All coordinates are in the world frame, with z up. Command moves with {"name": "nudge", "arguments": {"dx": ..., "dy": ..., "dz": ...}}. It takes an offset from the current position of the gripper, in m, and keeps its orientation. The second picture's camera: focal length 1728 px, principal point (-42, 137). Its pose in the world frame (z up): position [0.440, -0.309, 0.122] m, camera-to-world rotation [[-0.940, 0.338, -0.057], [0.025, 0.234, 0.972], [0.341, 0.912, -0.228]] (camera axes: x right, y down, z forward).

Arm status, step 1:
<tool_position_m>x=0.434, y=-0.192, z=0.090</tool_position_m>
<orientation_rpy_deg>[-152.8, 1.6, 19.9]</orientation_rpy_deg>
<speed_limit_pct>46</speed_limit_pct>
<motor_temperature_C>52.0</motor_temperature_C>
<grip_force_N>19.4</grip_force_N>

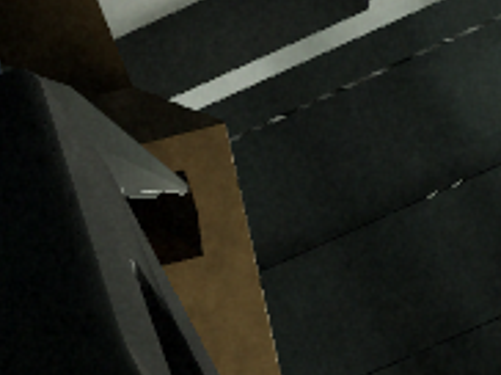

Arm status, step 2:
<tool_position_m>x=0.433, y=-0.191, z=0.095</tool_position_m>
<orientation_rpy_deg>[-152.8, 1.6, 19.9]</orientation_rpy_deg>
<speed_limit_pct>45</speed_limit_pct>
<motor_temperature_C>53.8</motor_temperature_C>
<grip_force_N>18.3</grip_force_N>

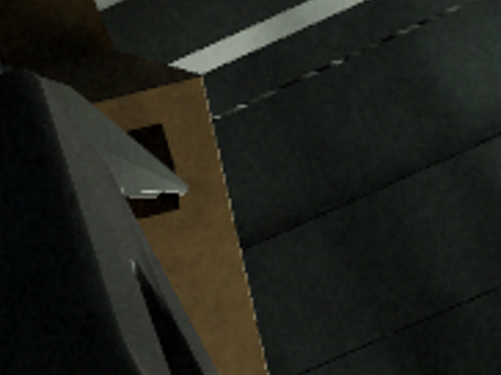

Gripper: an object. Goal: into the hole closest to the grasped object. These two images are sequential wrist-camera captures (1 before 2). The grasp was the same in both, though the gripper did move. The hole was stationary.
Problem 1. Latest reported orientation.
[-152.8, 1.6, 19.9]
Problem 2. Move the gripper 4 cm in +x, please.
{"name": "nudge", "arguments": {"dx": 0.040, "dy": 0.000, "dz": 0.000}}
